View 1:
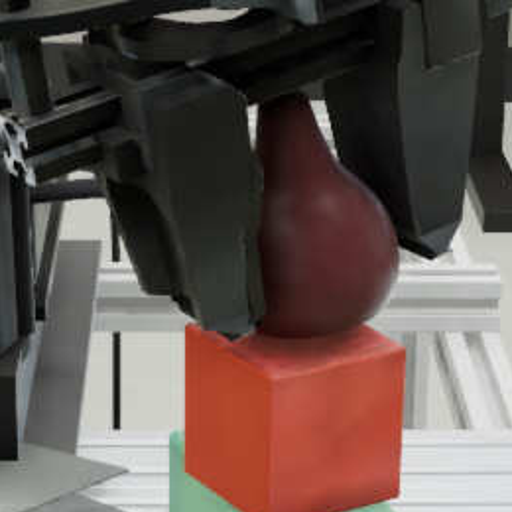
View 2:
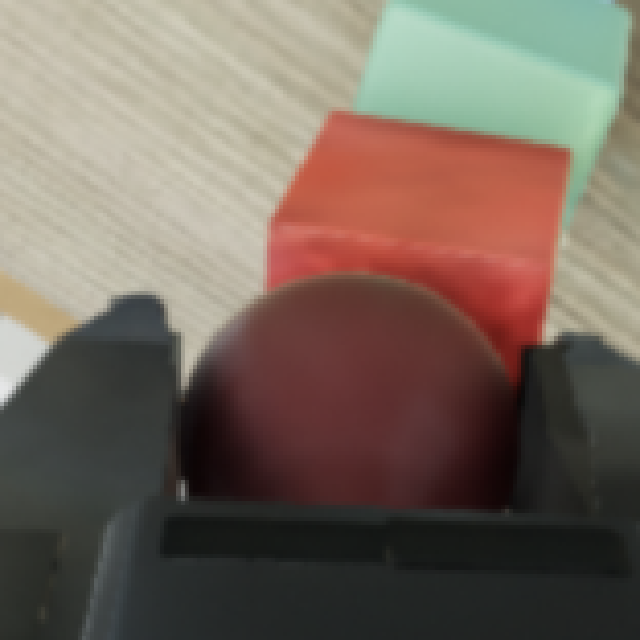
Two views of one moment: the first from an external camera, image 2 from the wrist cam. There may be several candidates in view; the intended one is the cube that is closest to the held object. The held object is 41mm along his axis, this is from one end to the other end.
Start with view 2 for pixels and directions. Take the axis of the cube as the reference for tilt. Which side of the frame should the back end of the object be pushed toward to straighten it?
Left
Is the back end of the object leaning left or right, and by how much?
Right, 10°
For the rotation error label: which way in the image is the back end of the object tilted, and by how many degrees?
Right, 10°
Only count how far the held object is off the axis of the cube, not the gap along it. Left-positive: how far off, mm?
3.6 mm
